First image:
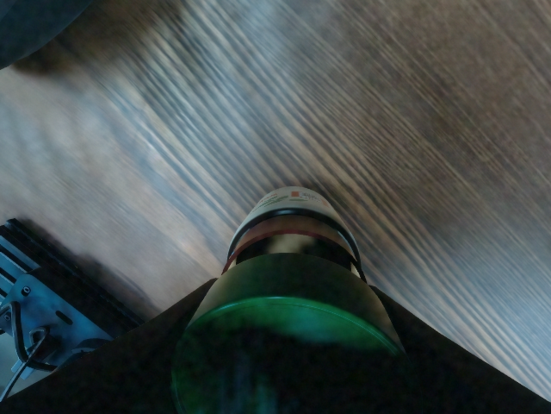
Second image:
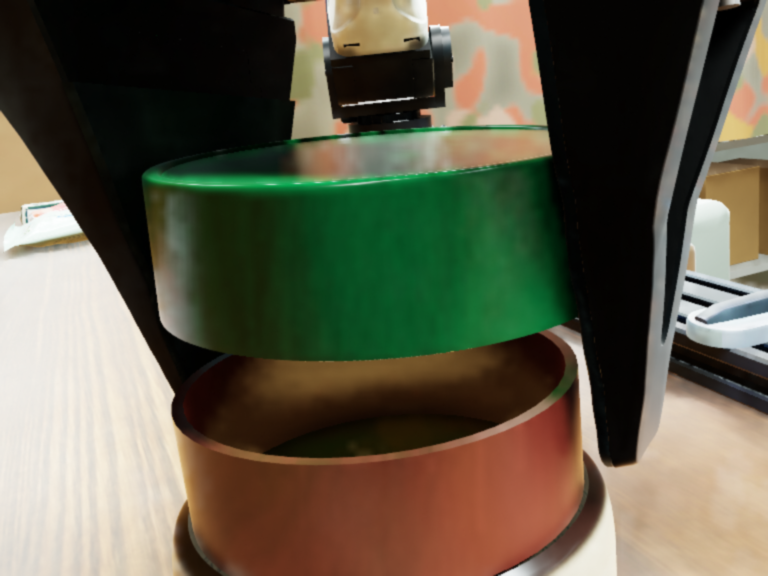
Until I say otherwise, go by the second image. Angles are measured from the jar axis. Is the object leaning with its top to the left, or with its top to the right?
Top to the right

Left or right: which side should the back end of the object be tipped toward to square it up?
Left

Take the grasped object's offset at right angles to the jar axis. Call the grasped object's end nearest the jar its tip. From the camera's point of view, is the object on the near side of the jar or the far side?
The far side.

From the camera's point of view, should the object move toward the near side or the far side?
Toward the near side.

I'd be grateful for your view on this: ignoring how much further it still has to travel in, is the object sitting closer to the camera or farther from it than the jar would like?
farther

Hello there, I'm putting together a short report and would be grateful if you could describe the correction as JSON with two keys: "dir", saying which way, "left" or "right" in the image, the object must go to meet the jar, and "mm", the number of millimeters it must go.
{"dir": "left", "mm": 3.3}

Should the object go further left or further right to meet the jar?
left
